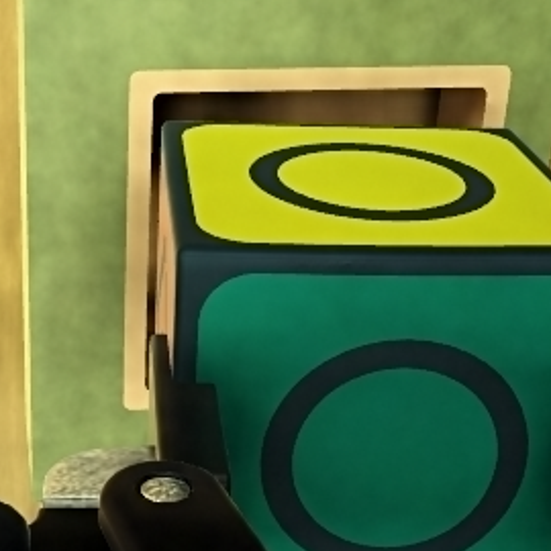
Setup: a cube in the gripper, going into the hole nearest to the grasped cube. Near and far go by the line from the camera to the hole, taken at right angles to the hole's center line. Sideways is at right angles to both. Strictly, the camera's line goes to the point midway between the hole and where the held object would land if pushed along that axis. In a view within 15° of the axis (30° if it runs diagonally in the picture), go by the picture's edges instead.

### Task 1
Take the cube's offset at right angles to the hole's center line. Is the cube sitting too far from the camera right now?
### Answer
No
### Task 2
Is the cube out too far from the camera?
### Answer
No
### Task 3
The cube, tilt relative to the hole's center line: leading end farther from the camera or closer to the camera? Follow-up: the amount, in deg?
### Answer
farther, 8 degrees
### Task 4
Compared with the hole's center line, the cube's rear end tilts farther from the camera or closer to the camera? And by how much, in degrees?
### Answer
closer, 8 degrees
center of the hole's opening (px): (311, 244)
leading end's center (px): (326, 285)
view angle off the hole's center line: 30 degrees
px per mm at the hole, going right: 5.8
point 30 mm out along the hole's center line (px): (358, 332)
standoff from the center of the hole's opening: 19.2 mm
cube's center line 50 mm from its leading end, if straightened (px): (427, 475)
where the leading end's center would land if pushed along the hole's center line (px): (298, 232)
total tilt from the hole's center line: 9 degrees
